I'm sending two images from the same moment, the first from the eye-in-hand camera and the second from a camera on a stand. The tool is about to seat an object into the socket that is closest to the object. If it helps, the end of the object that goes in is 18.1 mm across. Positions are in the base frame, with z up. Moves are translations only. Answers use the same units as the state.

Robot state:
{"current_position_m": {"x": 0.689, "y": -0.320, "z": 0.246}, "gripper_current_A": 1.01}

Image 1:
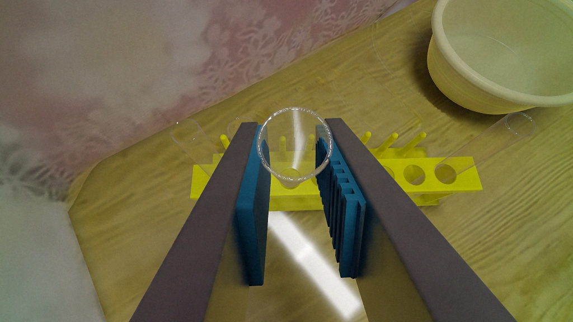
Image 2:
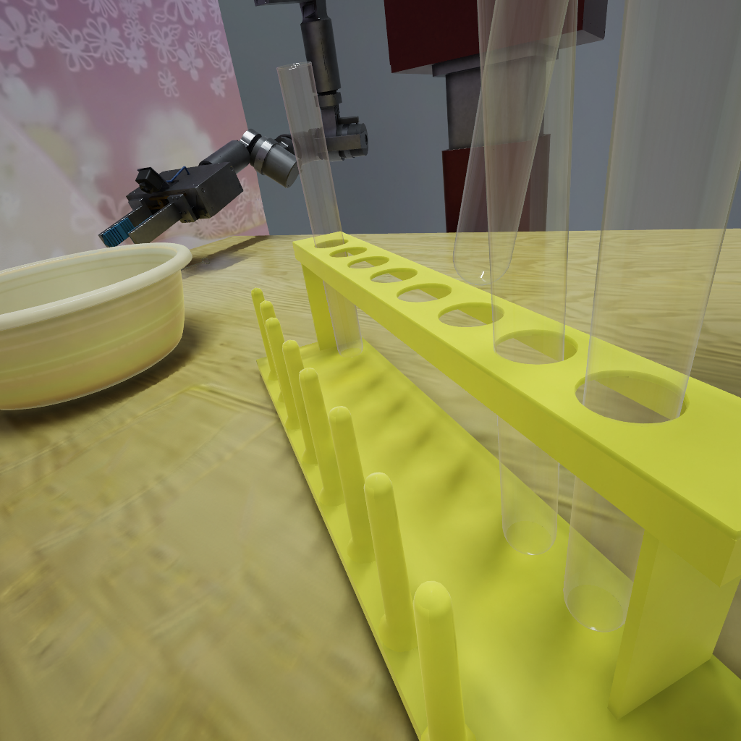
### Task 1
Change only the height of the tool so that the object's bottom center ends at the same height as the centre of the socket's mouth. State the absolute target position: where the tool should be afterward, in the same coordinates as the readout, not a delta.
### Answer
{"x": 0.689, "y": -0.320, "z": 0.236}
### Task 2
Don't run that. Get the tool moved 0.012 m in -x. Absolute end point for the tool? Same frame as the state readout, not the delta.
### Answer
{"x": 0.677, "y": -0.320, "z": 0.246}
